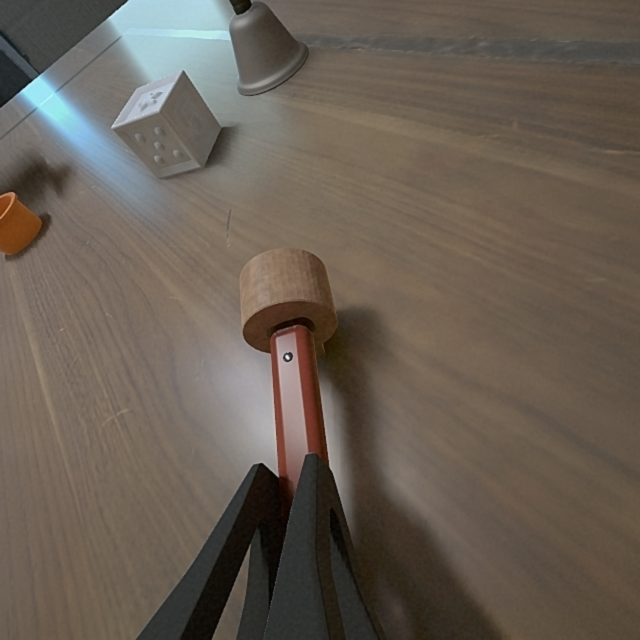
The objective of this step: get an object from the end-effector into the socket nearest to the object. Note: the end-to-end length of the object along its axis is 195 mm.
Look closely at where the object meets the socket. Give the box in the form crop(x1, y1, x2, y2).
crop(180, 230, 400, 450)
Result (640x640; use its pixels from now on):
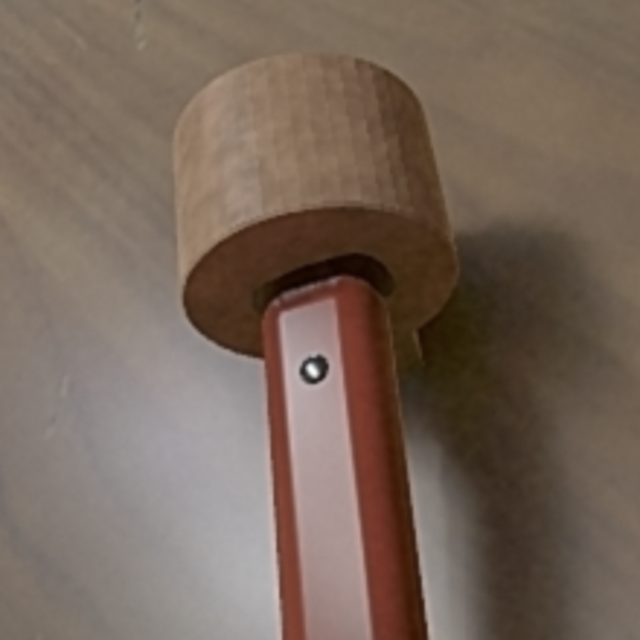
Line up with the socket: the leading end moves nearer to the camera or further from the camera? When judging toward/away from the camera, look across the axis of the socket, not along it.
Further
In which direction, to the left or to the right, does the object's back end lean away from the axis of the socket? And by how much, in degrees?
Left, 2 deg
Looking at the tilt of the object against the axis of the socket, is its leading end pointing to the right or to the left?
Right
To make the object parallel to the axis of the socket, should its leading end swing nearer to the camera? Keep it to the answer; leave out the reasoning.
No
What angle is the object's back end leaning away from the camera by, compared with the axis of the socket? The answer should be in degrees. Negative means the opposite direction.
7
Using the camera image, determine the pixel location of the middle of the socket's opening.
[322, 292]
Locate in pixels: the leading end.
[323, 289]
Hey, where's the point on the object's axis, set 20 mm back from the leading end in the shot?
[335, 424]
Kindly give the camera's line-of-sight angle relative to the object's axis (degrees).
64 deg
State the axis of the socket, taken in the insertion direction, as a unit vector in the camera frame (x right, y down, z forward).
[-0.16, -0.81, 0.56]
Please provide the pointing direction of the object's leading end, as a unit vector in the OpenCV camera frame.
[-0.12, -0.88, 0.46]
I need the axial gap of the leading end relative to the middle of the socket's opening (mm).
1 mm
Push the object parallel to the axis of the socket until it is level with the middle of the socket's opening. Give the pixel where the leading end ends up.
[322, 283]
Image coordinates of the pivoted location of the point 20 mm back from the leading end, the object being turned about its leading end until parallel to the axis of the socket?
[340, 416]
